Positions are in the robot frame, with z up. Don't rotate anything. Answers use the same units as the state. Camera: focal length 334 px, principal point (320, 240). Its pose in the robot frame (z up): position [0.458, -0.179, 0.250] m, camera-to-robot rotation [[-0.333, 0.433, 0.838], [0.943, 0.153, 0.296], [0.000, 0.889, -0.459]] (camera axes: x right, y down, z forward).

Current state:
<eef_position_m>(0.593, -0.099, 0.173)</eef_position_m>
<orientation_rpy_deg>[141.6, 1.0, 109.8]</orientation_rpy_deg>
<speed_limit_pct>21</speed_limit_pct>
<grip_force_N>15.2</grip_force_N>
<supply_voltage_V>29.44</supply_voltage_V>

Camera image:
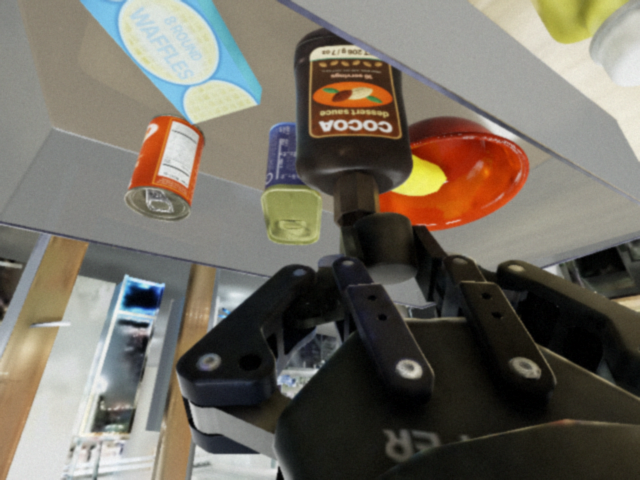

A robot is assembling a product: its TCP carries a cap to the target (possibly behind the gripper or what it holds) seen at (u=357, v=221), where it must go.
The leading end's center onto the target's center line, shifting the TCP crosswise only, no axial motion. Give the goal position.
(0.603, -0.107, 0.173)
